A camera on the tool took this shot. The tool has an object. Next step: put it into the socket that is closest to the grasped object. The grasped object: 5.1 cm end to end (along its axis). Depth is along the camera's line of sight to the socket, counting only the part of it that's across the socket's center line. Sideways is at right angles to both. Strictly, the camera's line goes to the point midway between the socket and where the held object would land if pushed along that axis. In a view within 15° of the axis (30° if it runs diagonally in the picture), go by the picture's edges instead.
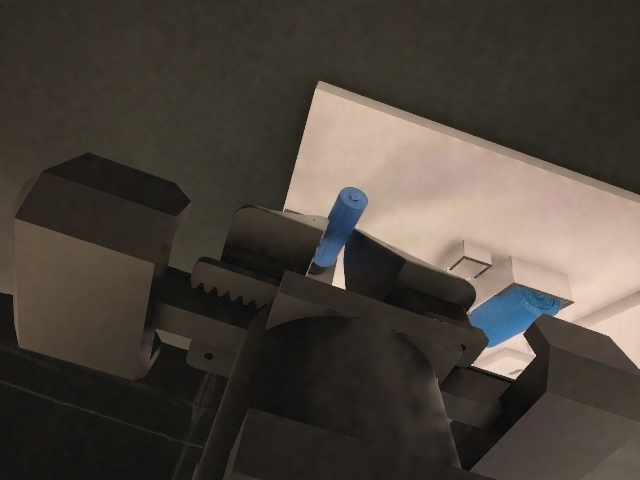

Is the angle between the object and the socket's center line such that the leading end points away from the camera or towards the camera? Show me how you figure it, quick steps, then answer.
If it were straight, the object would be seen about 35° from end-on
It's seen about 40° from end-on
Its tail end leans 40 - 35 = 5° away from the camera, so its leading end points towards the camera
Final answer: Towards
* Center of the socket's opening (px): (314,262)
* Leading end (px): (322,257)
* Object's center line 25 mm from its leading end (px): (336,230)
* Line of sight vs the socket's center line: 33°
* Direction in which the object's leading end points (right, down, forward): [-0.30, 0.60, 0.74]
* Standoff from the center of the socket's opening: 8.4 mm
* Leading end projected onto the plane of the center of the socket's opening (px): (318,264)
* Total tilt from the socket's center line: 5°
